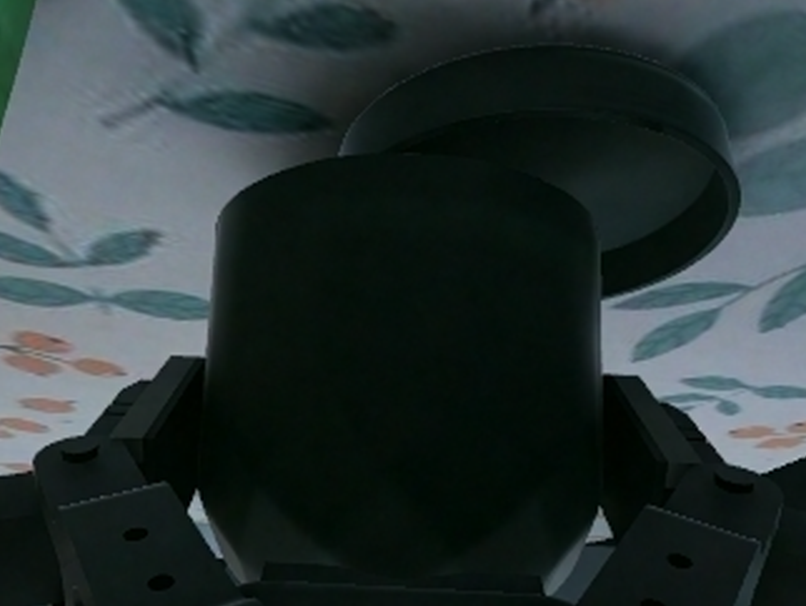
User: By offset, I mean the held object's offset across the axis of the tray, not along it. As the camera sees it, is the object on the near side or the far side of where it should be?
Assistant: the near side
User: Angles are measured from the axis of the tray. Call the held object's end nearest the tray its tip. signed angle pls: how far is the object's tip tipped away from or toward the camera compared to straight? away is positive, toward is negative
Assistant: -2°
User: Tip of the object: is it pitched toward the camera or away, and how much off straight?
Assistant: Toward, 2°
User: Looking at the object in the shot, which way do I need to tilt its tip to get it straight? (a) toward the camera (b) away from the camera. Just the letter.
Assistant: b
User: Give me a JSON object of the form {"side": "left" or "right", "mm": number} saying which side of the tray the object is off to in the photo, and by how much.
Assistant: {"side": "left", "mm": 25.2}
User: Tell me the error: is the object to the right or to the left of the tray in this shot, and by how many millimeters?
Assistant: To the left, 25.2 millimeters
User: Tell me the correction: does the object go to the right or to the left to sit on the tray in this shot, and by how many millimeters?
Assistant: To the right, 25.2 millimeters
